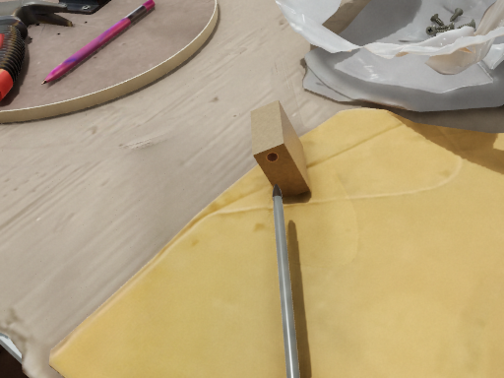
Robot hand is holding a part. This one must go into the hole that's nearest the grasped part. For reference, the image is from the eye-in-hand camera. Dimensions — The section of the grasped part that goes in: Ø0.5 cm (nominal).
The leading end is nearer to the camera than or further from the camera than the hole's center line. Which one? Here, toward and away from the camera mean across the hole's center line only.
Further
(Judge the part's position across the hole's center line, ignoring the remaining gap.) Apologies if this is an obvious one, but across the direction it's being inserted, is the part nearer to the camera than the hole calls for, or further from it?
further
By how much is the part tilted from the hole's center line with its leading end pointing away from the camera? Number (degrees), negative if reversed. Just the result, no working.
-3
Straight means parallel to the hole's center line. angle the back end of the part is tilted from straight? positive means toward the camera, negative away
-3°
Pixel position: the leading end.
(276, 184)
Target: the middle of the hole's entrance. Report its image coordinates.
(272, 157)
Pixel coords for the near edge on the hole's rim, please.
(271, 152)
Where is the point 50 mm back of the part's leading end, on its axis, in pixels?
(283, 266)
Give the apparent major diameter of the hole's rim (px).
11 px
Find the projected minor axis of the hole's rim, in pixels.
8 px
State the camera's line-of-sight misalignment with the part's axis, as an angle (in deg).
46°
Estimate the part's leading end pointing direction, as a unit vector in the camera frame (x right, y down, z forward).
[-0.03, -0.72, 0.69]
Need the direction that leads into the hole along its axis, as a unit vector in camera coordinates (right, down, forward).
[-0.03, -0.69, 0.73]
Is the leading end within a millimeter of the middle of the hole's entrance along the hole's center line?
No
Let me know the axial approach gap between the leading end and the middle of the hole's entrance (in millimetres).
13 mm
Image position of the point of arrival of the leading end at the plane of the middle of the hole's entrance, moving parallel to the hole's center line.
(274, 167)
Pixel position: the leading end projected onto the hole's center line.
(273, 174)
